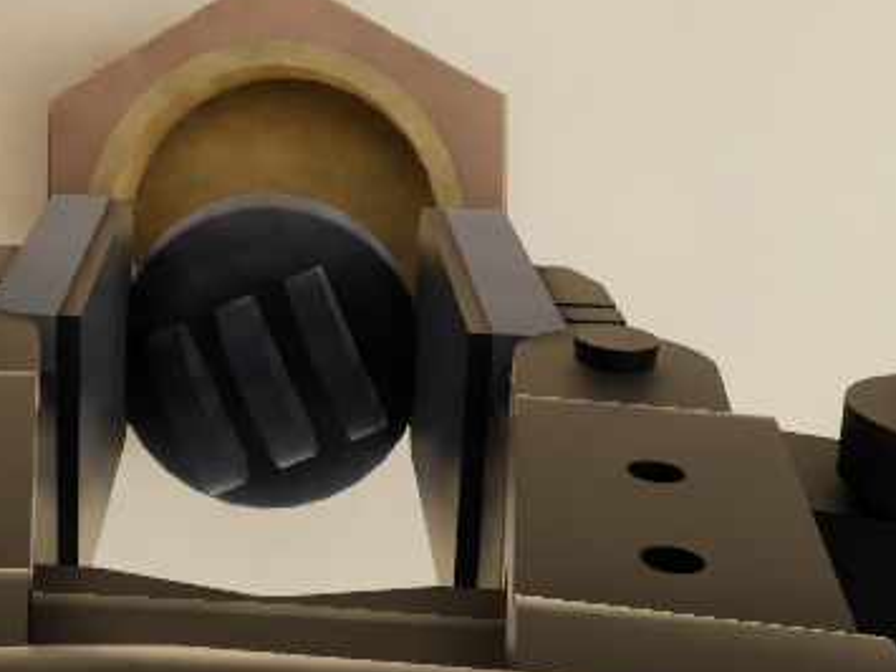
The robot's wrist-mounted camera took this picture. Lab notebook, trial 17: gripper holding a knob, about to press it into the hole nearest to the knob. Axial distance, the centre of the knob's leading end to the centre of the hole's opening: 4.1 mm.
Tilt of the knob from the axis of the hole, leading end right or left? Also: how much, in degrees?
left, 4.8°
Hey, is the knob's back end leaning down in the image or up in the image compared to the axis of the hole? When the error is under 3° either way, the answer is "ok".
down
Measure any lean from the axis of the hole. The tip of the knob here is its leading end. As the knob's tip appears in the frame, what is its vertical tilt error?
Tip tilted up
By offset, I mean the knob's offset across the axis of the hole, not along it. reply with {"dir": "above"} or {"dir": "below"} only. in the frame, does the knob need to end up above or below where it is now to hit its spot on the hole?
{"dir": "above"}
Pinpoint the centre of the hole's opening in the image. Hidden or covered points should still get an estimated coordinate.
(270, 229)
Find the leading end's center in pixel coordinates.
(267, 337)
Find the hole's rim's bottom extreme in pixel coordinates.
(271, 396)
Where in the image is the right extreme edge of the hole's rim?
(439, 228)
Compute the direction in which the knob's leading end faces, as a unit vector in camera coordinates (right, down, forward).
[0.10, -0.17, 0.98]
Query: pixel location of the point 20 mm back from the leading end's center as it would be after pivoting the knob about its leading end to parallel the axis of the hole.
(244, 348)
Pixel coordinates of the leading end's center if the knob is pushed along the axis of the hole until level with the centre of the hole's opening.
(271, 335)
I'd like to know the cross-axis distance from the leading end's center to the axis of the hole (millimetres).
9.8 mm
